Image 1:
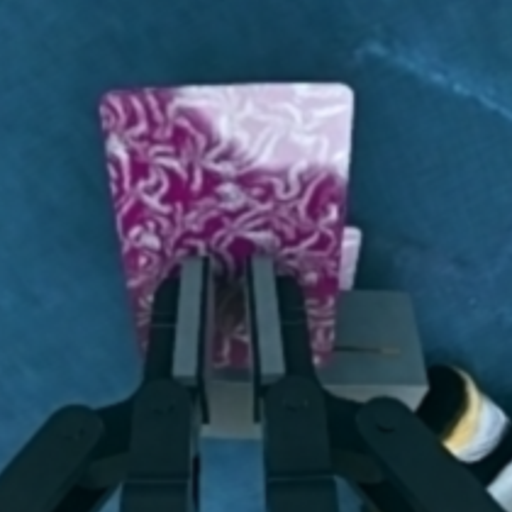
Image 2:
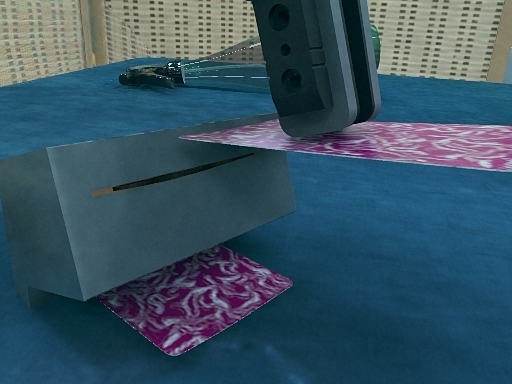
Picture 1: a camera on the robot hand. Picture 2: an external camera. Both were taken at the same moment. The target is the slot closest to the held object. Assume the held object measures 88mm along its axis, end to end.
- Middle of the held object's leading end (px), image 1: (235, 368)
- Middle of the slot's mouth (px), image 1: (294, 347)
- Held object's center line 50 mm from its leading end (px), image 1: (231, 228)
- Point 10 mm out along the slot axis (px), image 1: (298, 328)
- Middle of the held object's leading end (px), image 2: (235, 127)
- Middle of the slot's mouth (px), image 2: (193, 170)
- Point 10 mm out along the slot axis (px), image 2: (214, 168)
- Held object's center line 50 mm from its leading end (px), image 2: (377, 136)
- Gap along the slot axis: 3.5 mm
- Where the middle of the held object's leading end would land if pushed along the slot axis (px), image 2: (228, 128)
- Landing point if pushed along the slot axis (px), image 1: (235, 374)
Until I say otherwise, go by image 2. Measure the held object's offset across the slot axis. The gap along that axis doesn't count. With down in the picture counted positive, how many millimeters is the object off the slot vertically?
-11.8 mm
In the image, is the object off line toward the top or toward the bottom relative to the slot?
Toward the top
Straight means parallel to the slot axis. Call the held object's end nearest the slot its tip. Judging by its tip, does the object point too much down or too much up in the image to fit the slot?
up
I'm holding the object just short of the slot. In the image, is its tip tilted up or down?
Up
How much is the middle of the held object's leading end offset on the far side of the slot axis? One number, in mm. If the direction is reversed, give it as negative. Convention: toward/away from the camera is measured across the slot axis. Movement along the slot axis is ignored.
18.3
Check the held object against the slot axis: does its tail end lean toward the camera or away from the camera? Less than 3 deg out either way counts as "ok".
Away
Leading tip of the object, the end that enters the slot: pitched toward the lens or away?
Toward the lens
